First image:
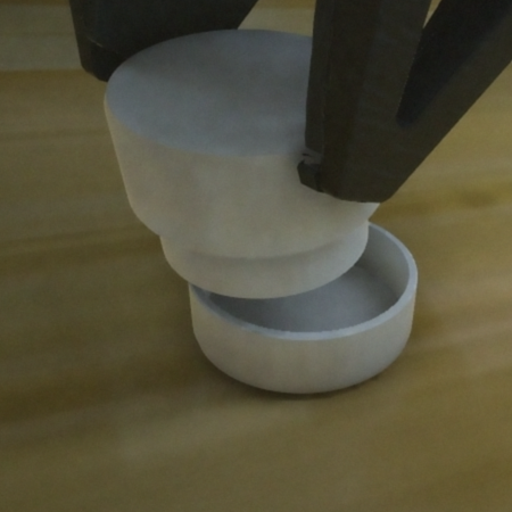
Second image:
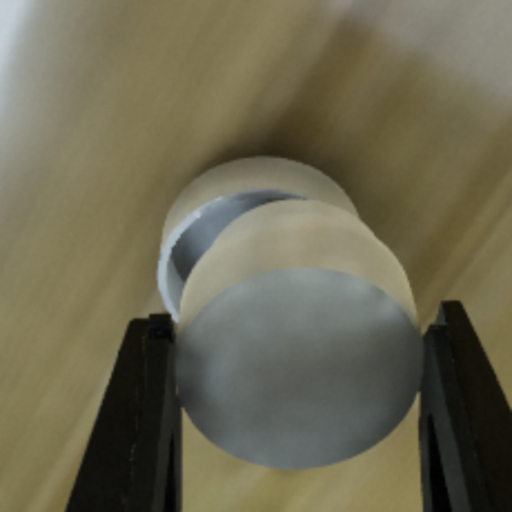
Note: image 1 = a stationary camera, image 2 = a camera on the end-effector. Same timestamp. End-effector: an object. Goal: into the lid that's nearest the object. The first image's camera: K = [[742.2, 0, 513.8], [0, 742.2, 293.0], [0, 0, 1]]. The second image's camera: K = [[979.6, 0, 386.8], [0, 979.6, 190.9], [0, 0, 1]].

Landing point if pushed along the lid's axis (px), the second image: (295, 263)
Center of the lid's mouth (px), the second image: (264, 279)
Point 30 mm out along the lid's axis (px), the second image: (266, 413)
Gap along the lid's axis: 5.0 mm
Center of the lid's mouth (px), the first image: (307, 265)
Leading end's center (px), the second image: (296, 282)
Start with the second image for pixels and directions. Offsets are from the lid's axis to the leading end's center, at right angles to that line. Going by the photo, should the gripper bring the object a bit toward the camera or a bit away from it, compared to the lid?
A bit away from the camera, 2.8 mm.
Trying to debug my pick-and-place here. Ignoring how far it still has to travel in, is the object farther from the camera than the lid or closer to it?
Closer
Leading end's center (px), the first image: (268, 231)
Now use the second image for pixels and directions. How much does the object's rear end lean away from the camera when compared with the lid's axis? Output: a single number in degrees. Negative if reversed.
-6
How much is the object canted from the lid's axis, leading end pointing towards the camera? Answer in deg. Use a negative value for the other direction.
-6
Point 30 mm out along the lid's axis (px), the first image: (310, 76)
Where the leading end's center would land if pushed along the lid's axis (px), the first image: (269, 259)
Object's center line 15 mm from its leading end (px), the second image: (299, 337)
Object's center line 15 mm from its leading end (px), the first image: (258, 143)
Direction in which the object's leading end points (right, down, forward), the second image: [-0.11, -0.43, 0.89]
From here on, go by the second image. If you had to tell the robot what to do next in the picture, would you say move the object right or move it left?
I'd say move it left.
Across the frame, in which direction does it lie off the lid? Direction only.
right
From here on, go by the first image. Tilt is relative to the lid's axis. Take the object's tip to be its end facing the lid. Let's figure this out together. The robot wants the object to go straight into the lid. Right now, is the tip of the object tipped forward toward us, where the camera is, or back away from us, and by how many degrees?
Back away from us, 5 degrees.
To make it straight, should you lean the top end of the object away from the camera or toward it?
away
